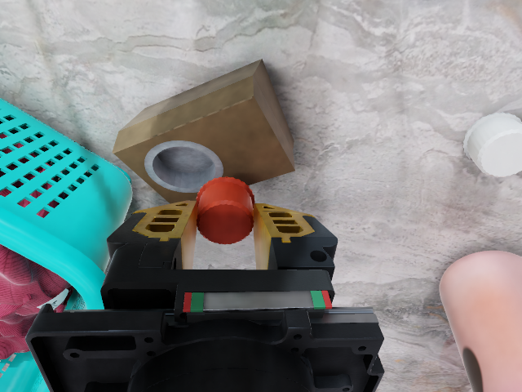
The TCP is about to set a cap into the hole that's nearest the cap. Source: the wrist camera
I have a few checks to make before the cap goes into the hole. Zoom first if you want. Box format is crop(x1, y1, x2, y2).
crop(120, 130, 330, 340)
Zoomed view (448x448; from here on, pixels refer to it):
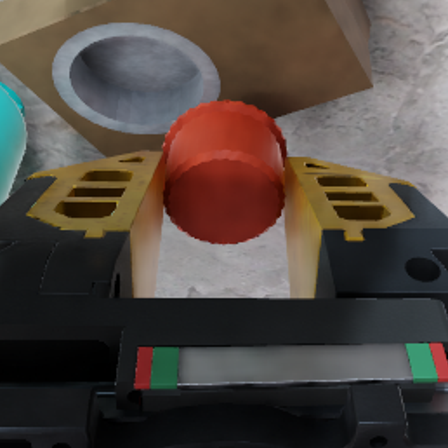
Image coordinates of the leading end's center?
[225, 152]
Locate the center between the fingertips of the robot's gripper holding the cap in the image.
[225, 163]
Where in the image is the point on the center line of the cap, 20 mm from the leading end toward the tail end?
[224, 200]
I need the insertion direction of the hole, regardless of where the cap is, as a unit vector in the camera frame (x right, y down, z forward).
[-0.03, -0.79, 0.61]
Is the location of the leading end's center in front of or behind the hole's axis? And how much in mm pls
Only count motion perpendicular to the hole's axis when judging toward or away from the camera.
behind, 4.8 mm
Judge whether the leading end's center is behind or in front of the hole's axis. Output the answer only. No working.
behind
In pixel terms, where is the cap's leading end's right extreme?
[286, 158]
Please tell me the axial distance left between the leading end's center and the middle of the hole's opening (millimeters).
17.3 mm
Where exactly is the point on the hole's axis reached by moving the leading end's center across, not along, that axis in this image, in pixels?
[130, 134]
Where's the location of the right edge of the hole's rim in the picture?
[203, 89]
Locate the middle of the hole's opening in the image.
[137, 83]
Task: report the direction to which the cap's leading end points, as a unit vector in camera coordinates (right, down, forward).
[-0.07, -0.57, 0.82]
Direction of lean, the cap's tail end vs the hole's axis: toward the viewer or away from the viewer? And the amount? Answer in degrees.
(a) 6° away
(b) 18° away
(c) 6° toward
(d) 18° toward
d
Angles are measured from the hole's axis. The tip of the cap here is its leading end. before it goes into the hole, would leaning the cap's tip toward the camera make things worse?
no
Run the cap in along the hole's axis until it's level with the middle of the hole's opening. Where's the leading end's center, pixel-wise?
[227, 102]
